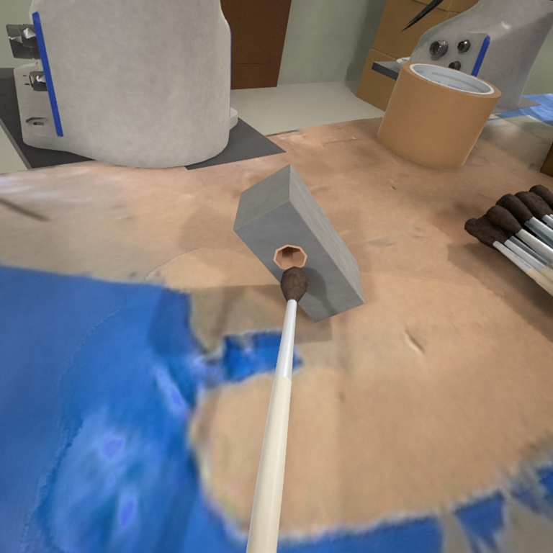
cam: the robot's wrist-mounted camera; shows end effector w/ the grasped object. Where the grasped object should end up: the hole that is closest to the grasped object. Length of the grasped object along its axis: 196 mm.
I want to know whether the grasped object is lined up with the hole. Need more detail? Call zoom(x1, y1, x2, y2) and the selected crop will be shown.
zoom(230, 210, 380, 360)
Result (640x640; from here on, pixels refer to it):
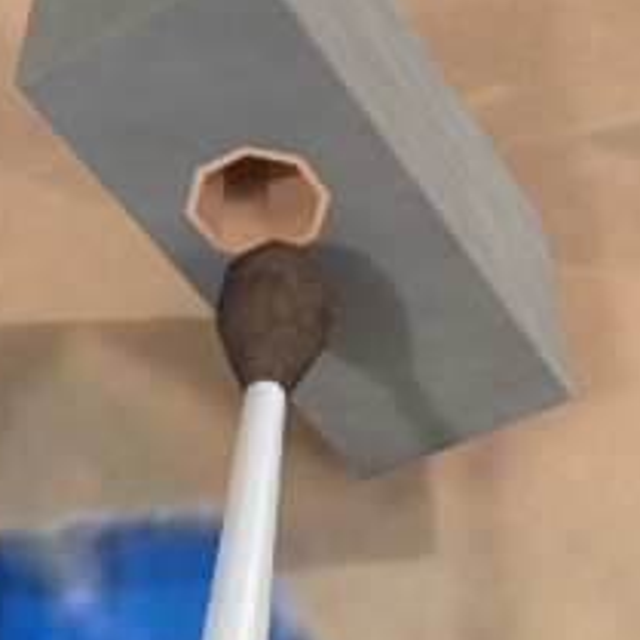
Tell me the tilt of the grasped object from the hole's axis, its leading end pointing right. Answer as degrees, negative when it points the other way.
4
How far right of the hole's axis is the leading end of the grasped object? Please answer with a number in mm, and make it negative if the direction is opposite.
3
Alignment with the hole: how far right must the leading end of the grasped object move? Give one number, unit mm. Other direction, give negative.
-3
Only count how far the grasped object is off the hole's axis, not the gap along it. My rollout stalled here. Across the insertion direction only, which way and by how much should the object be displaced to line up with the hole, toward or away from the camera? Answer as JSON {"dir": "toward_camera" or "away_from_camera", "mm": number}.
{"dir": "toward_camera", "mm": 2}
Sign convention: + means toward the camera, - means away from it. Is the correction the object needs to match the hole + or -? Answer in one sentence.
The correction is +.
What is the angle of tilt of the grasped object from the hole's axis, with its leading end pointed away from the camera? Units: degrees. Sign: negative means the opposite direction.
3
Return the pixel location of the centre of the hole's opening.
[257, 204]
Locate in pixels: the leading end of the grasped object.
[281, 264]
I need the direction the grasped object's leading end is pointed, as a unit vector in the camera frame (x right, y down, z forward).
[0.12, -0.63, 0.76]
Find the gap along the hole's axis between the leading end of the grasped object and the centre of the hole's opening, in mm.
8 mm
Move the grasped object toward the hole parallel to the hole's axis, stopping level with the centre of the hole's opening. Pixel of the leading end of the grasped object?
[281, 217]
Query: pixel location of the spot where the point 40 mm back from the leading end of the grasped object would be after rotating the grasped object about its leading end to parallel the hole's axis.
[279, 571]
